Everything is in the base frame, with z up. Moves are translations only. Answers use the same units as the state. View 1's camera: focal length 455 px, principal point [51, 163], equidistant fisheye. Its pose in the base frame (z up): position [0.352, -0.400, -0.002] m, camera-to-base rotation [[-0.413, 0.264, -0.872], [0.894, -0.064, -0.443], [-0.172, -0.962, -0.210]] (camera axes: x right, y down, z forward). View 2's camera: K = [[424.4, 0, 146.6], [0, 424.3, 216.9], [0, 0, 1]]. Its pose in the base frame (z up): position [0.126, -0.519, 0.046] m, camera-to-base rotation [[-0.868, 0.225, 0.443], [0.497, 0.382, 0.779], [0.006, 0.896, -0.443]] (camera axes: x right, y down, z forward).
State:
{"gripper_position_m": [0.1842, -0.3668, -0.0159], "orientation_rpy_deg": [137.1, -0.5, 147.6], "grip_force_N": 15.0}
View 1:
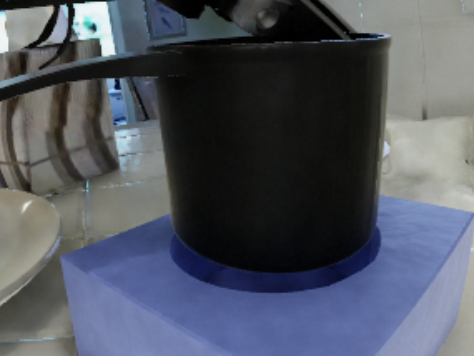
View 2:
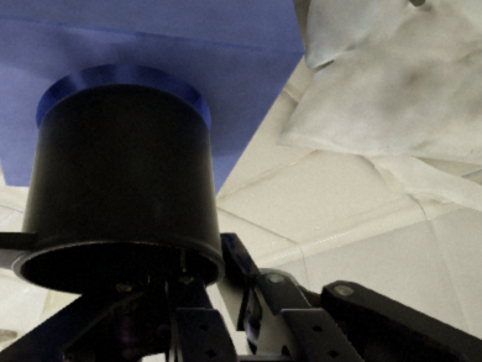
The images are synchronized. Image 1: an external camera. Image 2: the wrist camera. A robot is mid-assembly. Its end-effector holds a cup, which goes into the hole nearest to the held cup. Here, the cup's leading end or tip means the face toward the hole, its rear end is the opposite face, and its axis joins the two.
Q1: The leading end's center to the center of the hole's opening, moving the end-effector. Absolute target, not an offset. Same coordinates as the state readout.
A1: [0.1847, -0.3662, -0.0191]
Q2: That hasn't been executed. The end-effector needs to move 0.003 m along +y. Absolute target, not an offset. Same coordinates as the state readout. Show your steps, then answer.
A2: Now at [0.1842, -0.3668, -0.0159]
Move by [0.0000, 0.0030, 0.0000]
x: 0.1842 + 0.0000 = 0.1842
y: -0.3668 + 0.0030 = -0.3638
z: -0.0159 + 0.0000 = -0.0159
Answer: [0.1842, -0.3638, -0.0159]
